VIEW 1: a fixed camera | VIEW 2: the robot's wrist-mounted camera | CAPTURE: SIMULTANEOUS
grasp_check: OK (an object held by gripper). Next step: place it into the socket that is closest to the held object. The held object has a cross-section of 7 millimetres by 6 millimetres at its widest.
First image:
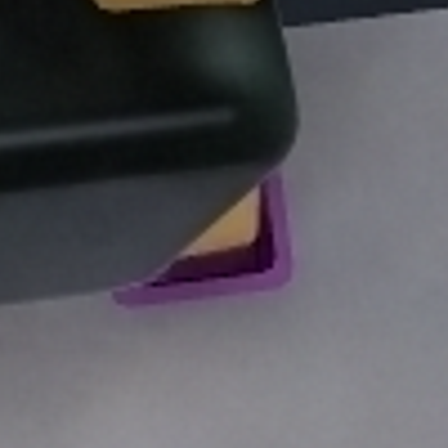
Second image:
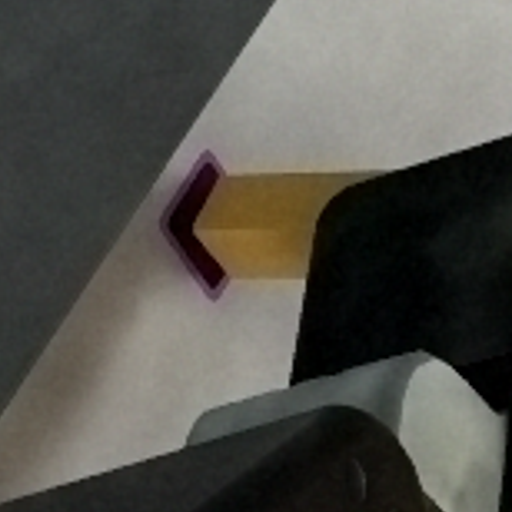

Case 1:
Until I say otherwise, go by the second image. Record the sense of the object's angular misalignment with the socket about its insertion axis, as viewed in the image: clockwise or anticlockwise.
anticlockwise

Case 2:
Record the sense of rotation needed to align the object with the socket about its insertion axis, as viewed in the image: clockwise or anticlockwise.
clockwise

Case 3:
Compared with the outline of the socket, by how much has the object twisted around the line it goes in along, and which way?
Anticlockwise, 4.6°.
